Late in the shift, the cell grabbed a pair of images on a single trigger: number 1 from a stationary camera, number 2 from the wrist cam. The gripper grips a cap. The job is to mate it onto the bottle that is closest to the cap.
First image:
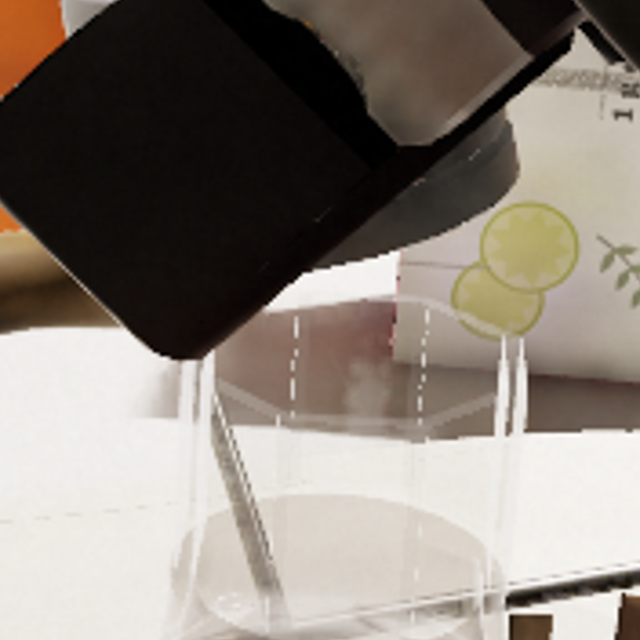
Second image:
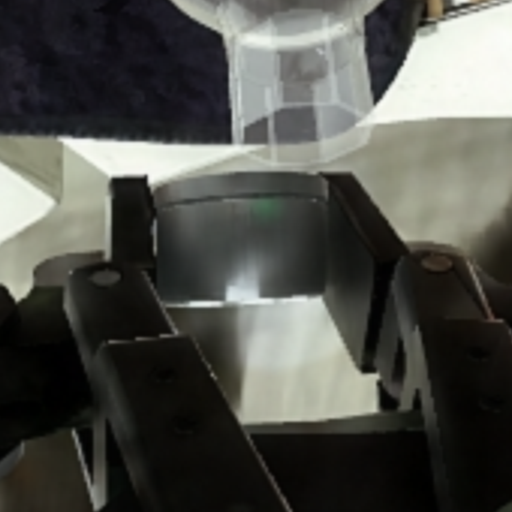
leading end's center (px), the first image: (319,204)
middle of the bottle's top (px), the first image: (357,353)
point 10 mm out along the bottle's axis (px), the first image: (366,227)
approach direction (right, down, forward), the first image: [-0.12, 0.94, 0.31]
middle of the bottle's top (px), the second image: (303,136)
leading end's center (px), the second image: (239,186)
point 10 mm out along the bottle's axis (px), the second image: (308,187)
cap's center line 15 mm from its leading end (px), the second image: (244,270)
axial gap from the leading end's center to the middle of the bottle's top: 7 mm
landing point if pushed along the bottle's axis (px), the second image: (237,149)
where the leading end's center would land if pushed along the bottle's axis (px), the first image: (313,292)

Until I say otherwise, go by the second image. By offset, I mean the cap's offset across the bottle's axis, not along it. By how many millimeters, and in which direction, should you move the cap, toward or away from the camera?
3 mm toward the camera

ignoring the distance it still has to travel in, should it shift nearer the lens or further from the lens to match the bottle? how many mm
nearer the lens, 3 mm

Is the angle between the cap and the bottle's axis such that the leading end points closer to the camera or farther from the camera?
closer

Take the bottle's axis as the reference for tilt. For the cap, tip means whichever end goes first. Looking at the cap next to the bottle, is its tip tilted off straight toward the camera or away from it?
Its tip is tilted off toward the camera.

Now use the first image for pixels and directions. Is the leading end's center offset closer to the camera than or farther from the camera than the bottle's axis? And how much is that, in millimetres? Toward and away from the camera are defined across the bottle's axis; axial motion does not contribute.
12 mm farther
